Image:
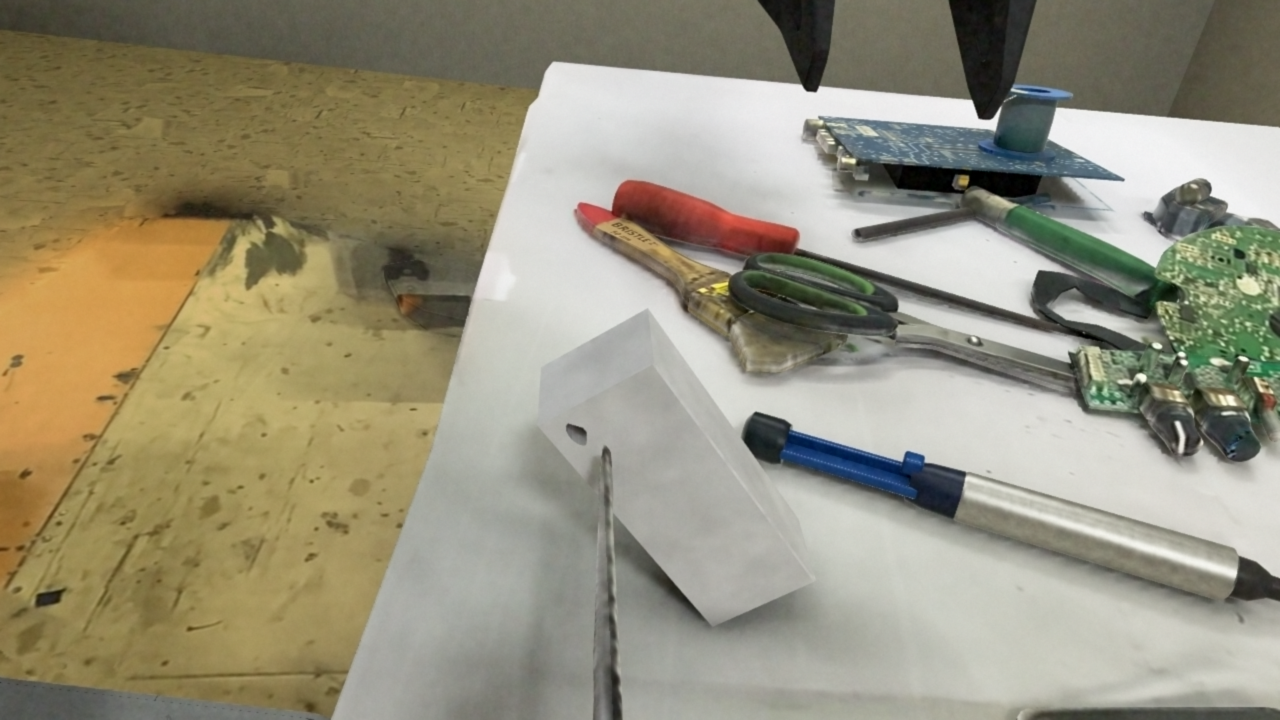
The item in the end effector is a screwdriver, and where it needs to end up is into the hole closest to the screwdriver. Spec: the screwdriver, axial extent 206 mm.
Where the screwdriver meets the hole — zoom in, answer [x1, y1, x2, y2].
[530, 380, 690, 540]
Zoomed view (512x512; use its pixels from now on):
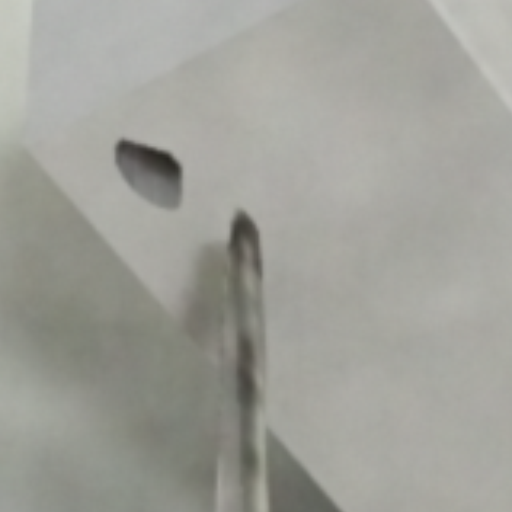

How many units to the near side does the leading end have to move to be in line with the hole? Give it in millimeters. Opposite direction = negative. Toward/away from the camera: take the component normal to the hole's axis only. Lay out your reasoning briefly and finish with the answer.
Leading end at (244, 218), hole at (152, 172)
Gap along the axis ≈ 10.2 mm
Pushed straight in, it lands at (242, 134)
Its miss has a component of 37.1 px to the near side
Scale that way ≈ 10.39 px/mm
Offset = 37.1 / 10.39 = 3.6 mm
So: -3.6

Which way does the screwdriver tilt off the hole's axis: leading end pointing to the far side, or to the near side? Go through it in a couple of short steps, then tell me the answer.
If it were straight, the screwdriver would be seen about 39° from end-on
It's seen about 36° from end-on
Its back end leans 39 - 36 = 3° to the near side, so its leading end points to the far side
So: Far side

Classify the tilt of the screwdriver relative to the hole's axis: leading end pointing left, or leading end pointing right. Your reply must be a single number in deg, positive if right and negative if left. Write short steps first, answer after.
Leading end at (244, 218)
20 mm back along its center line: (244, 394)
If it were straight, that would be at (251, 404)
The difference has a component of 6.3 px left
At about 14.81 px/mm, that's 6.3 / 14.81 = 0.4 mm
Its back end leans asin(0.4 / 20) = 1° that way, so its leading end points right
So: 1

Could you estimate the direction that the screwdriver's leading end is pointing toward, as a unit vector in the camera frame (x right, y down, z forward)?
[-0.03, -0.51, 0.86]
